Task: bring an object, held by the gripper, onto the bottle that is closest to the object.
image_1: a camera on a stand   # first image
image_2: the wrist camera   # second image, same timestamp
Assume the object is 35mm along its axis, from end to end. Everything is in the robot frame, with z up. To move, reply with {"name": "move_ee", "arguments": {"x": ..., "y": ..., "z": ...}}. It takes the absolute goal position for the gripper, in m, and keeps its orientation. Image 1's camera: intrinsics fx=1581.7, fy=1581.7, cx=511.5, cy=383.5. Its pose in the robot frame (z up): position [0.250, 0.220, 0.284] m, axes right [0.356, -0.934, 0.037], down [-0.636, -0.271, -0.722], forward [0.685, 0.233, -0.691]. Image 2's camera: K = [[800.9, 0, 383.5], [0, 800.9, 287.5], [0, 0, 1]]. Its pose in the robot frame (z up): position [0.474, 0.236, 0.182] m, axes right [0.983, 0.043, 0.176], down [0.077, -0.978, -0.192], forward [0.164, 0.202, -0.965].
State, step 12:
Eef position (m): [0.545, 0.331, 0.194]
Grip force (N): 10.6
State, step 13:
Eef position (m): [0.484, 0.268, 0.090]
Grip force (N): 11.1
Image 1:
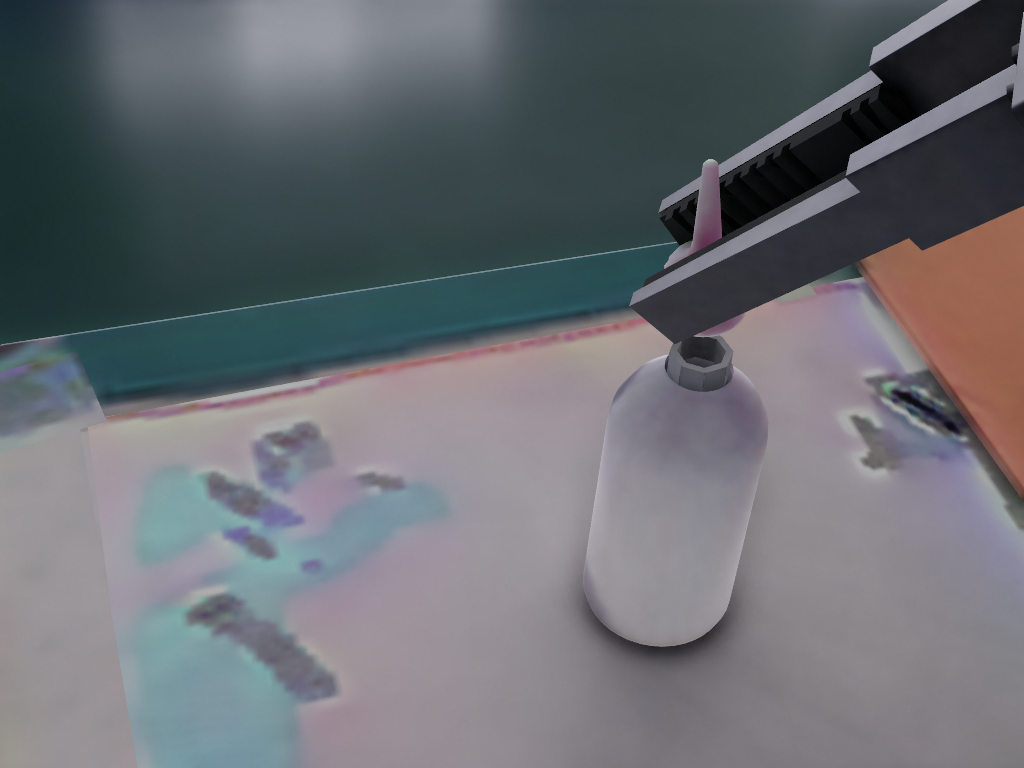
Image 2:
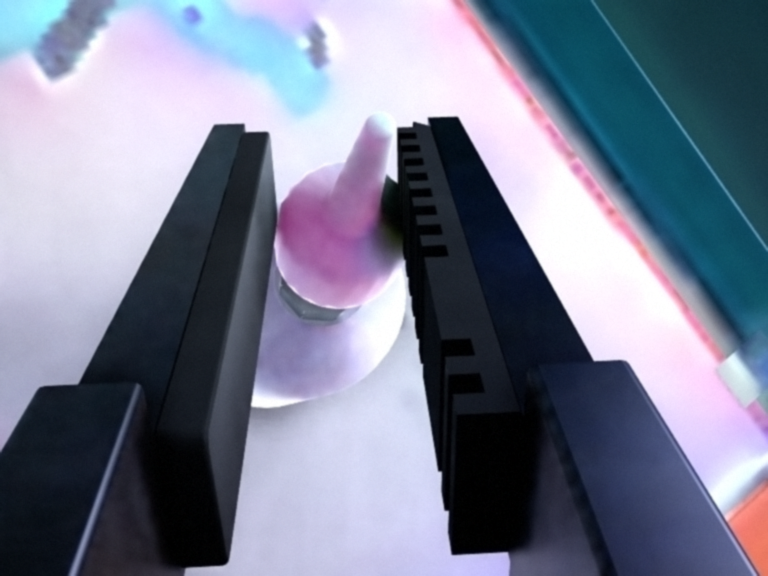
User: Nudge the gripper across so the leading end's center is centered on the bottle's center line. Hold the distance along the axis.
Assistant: {"name": "move_ee", "arguments": {"x": 0.483, "y": 0.267, "z": 0.090}}
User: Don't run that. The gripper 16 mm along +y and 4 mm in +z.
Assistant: {"name": "move_ee", "arguments": {"x": 0.484, "y": 0.284, "z": 0.094}}
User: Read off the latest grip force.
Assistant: 11.1 N
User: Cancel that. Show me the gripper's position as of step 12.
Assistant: [0.545, 0.331, 0.194]
